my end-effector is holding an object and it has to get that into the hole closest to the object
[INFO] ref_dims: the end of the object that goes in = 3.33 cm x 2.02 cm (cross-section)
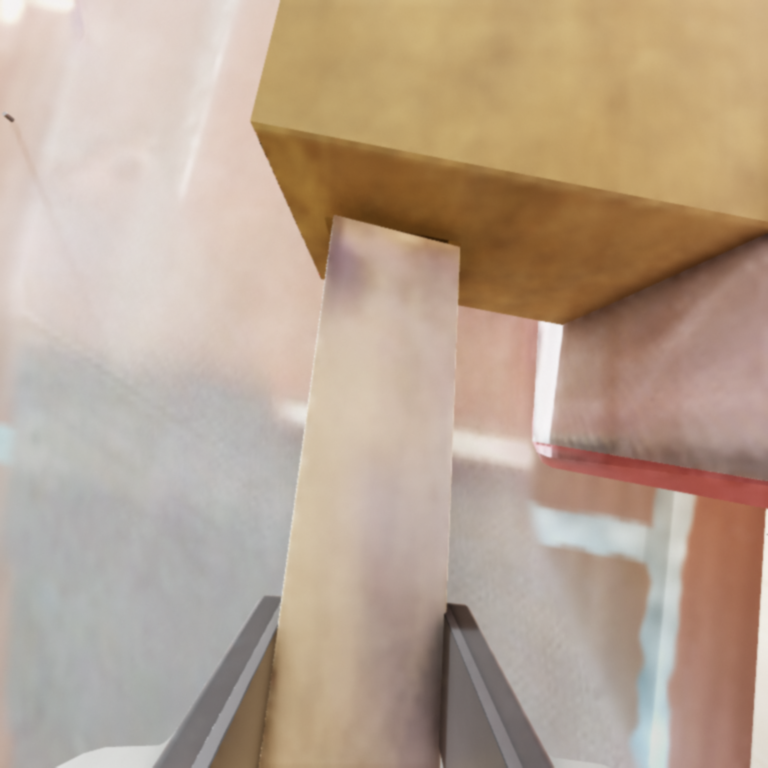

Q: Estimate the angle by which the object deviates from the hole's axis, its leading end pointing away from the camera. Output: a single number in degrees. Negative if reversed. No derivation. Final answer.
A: 6

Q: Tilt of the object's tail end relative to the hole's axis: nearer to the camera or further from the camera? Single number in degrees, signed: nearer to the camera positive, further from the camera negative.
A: 6

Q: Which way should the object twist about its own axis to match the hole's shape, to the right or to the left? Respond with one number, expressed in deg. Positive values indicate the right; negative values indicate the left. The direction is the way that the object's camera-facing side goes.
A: -10

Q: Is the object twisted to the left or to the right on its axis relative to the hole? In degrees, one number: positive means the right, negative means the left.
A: 10

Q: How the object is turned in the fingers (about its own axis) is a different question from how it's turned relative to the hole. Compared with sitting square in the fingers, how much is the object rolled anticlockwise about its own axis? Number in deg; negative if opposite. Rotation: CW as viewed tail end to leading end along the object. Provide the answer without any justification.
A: -10

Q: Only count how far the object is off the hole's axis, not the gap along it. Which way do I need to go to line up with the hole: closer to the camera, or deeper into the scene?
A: Deeper into the scene.
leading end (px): (390, 255)
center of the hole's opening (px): (391, 255)
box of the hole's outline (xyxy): [323, 216, 462, 284]
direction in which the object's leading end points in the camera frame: [0.09, -0.98, 0.18]
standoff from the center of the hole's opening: 5.2 mm
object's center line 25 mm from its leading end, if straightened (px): (374, 340)
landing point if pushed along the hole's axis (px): (394, 239)
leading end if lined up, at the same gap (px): (388, 270)
